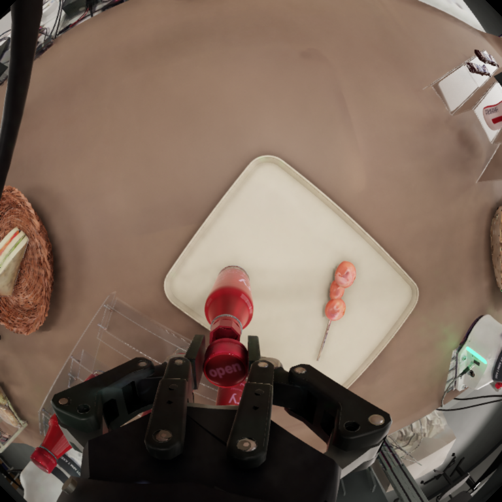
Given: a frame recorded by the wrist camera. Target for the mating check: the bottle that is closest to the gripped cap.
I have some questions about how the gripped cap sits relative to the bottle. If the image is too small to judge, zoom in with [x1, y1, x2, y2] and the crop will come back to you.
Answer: [180, 290, 280, 390]
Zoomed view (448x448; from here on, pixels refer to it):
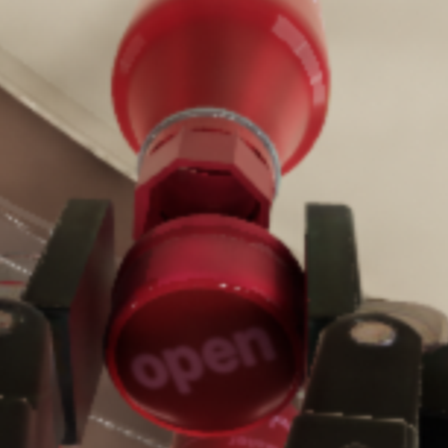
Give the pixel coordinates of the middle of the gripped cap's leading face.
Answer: (211, 299)
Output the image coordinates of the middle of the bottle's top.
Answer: (201, 221)
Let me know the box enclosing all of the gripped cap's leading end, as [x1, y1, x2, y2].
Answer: [114, 214, 309, 377]
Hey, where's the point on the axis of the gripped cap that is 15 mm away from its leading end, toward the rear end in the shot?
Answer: (205, 353)
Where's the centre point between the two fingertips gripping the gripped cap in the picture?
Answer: (215, 267)
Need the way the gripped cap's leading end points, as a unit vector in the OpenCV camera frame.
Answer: [-0.04, -0.09, 1.00]
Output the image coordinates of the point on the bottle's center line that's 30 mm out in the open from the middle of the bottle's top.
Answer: (187, 317)
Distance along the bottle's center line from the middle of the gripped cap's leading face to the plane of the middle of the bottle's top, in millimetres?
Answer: 20 mm
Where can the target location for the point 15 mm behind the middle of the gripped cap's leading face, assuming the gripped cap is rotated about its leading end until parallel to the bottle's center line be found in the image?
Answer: (205, 355)
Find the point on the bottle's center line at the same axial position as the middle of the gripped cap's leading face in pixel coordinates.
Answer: (192, 281)
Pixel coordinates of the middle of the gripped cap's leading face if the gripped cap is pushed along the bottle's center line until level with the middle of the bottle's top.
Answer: (217, 238)
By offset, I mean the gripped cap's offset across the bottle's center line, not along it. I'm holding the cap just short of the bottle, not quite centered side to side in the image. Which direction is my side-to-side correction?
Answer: Leftward.
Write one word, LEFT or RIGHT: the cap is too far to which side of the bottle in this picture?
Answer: RIGHT
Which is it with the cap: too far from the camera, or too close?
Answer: Too far from the camera, 3 mm.
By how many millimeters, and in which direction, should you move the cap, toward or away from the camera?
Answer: 3 mm toward the camera
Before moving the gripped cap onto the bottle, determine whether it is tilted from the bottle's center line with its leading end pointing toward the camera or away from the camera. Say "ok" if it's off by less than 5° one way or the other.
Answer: ok
